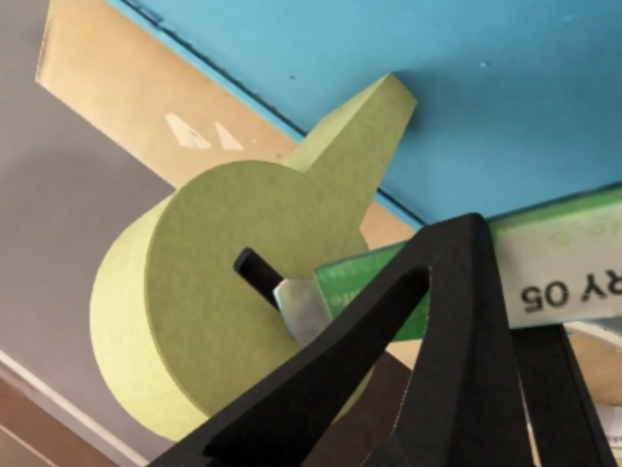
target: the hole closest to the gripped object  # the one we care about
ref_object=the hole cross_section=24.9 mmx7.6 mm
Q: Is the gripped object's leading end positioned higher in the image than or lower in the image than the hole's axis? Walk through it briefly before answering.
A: Leading end at (281,317), hole at (276,290)
Gap along the axis ≈ 5.6 mm
Pushed straight in, it lands at (270,320)
Its miss has a component of 27.0 px down in the image
Scale that way ≈ 3.77 px/mm
Offset = 27.0 / 3.77 = 7.2 mm
Answer: Lower
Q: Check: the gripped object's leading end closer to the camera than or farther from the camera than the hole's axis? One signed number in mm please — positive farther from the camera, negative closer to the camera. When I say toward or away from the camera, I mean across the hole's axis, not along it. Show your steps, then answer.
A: Leading end at (281,317), hole at (276,290)
Gap along the axis ≈ 5.6 mm
Pushed straight in, it lands at (270,320)
Its miss has a component of 15.0 px closer to the camera
Scale that way ≈ 3.1 px/mm
Offset = 15.0 / 3.1 = 4.8 mm
Answer: -4.8
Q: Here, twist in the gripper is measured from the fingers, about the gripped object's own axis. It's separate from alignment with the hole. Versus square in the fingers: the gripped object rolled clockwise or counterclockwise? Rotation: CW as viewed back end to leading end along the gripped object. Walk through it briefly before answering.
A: Across its leading end, its midline runs from (270,291) to (293,343)
Square in the fingers, that would run from (263,299) to (300,334)
So it's rolled about 26° clockwise
Answer: Clockwise
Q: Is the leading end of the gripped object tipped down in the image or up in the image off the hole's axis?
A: Up
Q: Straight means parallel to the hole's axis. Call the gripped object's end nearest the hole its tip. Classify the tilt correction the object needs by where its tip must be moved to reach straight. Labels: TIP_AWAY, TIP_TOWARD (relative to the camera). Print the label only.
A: TIP_AWAY
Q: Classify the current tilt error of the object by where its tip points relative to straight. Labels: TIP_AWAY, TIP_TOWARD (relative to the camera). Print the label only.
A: TIP_TOWARD
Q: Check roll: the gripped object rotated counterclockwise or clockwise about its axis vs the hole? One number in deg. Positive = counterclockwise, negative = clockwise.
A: -22
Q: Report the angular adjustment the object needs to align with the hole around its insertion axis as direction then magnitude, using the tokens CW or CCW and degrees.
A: CCW 22
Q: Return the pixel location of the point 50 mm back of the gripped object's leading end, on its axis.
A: (437,288)
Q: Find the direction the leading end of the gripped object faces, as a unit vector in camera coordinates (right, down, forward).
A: [-0.66, 0.28, 0.70]
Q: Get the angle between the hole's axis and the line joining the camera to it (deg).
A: 34°
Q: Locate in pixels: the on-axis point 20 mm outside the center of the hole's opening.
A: (318,274)
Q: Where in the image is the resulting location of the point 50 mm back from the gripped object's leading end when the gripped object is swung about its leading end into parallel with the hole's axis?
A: (411,276)
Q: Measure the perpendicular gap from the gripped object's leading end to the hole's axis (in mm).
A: 8.6 mm
